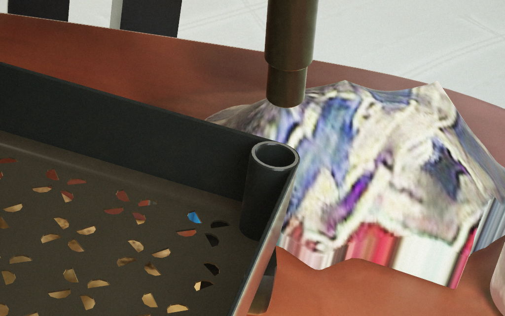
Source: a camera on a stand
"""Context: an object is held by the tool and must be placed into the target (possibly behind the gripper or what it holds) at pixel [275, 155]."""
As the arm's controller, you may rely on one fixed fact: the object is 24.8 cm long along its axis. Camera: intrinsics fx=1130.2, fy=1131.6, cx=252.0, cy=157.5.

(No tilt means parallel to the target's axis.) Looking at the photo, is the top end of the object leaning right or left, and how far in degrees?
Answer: Left, 6°

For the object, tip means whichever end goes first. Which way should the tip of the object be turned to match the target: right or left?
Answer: Left

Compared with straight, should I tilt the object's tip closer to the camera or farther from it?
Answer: Closer to the camera.

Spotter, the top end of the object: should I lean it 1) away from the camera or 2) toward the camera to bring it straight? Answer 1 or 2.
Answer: 1

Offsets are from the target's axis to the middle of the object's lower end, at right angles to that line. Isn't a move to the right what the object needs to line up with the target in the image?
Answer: Yes

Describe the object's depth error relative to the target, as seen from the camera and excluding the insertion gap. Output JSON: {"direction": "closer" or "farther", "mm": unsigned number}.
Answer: {"direction": "farther", "mm": 5.6}

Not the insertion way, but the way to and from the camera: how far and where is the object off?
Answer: 5.6 mm too far from the camera
